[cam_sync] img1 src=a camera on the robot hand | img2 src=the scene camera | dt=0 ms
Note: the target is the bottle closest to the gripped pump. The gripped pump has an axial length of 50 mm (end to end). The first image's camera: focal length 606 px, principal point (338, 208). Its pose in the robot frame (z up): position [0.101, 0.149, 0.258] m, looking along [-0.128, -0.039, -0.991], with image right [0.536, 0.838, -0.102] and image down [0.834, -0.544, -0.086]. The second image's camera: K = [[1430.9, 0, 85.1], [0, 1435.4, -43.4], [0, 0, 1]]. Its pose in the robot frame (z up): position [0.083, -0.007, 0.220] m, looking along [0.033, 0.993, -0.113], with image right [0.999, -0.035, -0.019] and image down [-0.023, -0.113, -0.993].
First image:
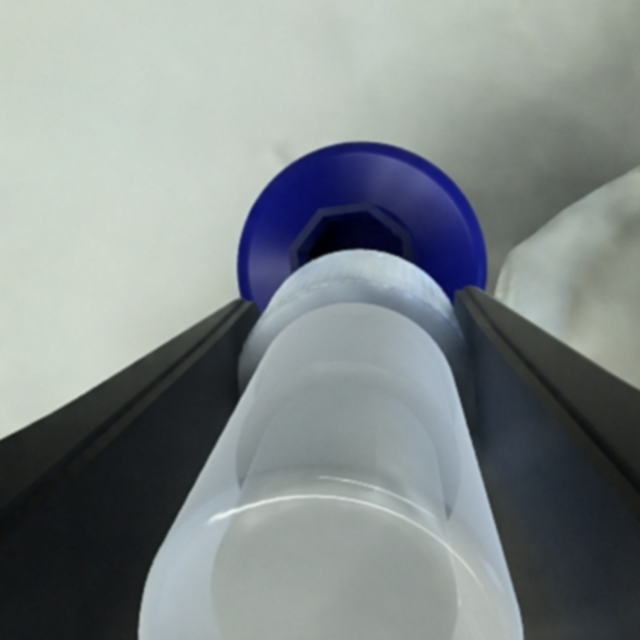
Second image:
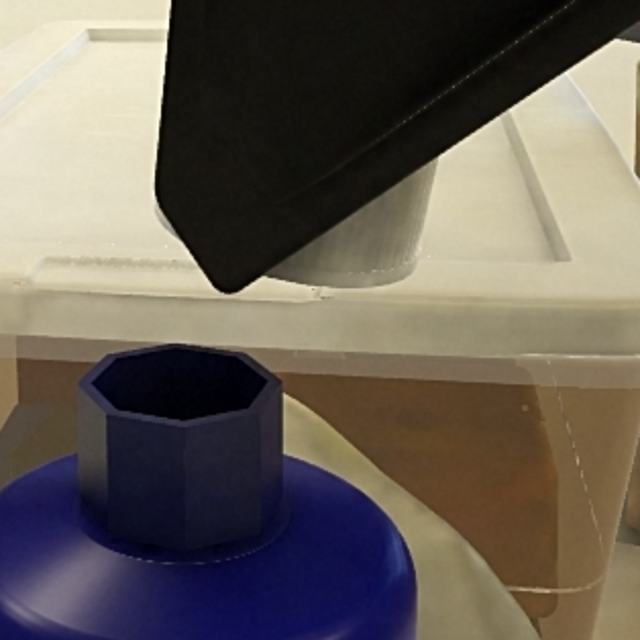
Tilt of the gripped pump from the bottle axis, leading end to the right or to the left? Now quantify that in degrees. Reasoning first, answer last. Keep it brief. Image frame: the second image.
Leading end at (284, 230)
10 mm back along its center line: (302, 140)
If it were straight, that would be at (284, 136)
The difference has a component of 18.1 px to the right
At about 9.75 px/mm, that's 18.1 / 9.75 = 1.9 mm
Its back end leans asin(1.9 / 10) = 11° that way, so its leading end points to the left
Answer: 11 degrees left
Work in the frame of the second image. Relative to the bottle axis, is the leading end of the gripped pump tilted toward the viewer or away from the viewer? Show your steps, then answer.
Leading end at (284, 230)
10 mm back along its center line: (302, 140)
If it were straight, that would be at (284, 136)
The difference has a component of 1.3 px toward the viewer
At about 2.36 px/mm, that's 1.3 / 2.36 = 0.6 mm
Its back end leans asin(0.6 / 10) = 3° that way, so its leading end points away from the viewer
Answer: Away
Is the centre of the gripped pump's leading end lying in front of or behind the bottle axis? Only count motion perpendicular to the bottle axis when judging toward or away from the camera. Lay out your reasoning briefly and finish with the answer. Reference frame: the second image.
Leading end at (284, 230), bottle at (179, 382)
Gap along the axis ≈ 17.7 mm
Pushed straight on, it lands at (285, 393)
Its miss has a component of 9.1 px toward the viewer
Scale that way ≈ 3.85 px/mm
Offset = 9.1 / 3.85 = 2.4 mm
Answer: In front
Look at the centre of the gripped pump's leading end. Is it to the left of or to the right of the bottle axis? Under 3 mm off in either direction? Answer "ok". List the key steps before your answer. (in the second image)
Leading end at (284, 230), bottle at (179, 382)
Gap along the axis ≈ 17.7 mm
Pushed straight on, it lands at (285, 393)
Its miss has a component of 105.7 px to the right
Scale that way ≈ 9.38 px/mm
Offset = 105.7 / 9.38 = 11.3 mm
Answer: Right
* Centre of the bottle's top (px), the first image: (351, 265)
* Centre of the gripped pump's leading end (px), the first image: (360, 349)
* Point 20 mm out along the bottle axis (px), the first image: (339, 267)
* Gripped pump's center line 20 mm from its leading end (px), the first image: (352, 414)
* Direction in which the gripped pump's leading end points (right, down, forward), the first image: [0.07, -0.11, 0.99]
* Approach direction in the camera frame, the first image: [0.10, 0.09, 0.99]
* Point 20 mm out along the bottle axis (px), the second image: (177, 201)
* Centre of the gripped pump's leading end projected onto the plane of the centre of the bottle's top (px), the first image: (367, 334)
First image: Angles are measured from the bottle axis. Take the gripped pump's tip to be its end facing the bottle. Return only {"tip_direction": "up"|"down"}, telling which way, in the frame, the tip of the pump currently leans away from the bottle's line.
{"tip_direction": "up"}
